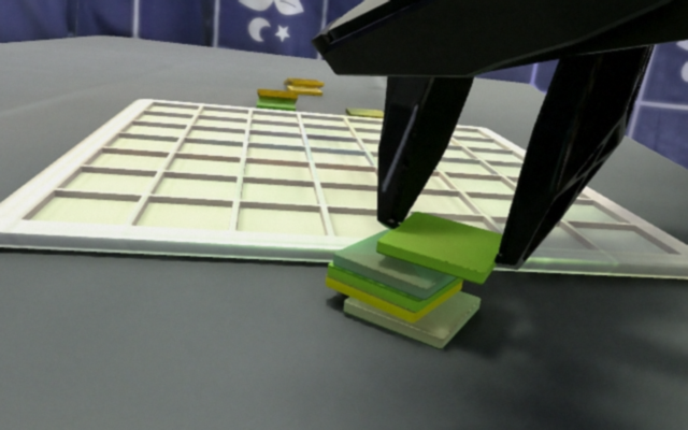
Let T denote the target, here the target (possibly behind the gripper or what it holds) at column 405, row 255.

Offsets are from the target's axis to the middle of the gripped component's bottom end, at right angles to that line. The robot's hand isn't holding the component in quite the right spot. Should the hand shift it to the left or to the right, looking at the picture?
It should shift it to the left.
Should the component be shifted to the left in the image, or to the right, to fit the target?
It should be shifted to the left.
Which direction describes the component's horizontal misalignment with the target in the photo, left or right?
Right
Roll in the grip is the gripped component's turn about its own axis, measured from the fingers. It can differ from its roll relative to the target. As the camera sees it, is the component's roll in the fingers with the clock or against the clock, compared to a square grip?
against the clock
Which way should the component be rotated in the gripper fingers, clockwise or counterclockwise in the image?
Clockwise
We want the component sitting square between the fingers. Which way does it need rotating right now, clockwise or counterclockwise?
It needs rotating clockwise, by 6°.
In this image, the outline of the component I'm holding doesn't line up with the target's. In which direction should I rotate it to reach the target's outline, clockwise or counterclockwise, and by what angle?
Clockwise, 8°.
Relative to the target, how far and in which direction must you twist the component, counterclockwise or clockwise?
Twist it 8° clockwise.
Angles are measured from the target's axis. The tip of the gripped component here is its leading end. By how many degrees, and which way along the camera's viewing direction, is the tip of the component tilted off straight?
2° away from the camera
